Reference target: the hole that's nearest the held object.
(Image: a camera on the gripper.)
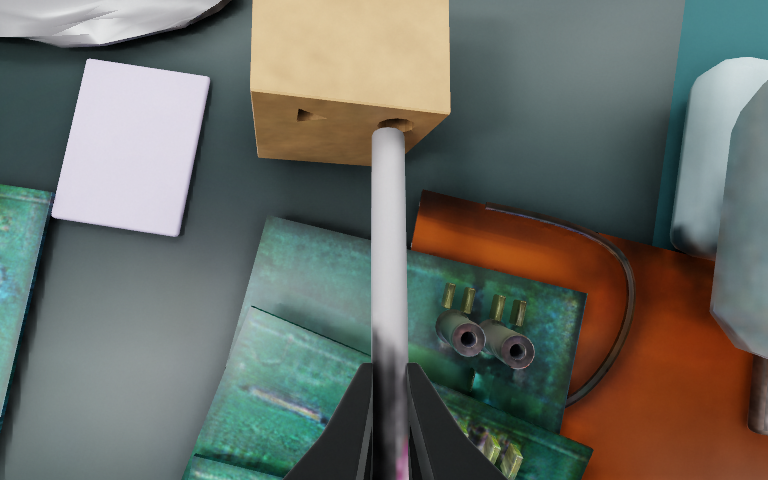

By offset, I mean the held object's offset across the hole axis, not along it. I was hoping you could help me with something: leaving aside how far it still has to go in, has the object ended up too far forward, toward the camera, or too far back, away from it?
back

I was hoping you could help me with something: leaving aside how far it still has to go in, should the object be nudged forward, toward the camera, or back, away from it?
forward

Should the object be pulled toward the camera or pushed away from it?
pulled

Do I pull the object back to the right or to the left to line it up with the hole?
right

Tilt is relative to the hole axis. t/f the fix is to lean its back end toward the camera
false

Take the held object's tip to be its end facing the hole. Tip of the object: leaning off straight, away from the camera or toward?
Away

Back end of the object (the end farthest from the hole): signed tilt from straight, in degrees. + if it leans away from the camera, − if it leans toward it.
-9°
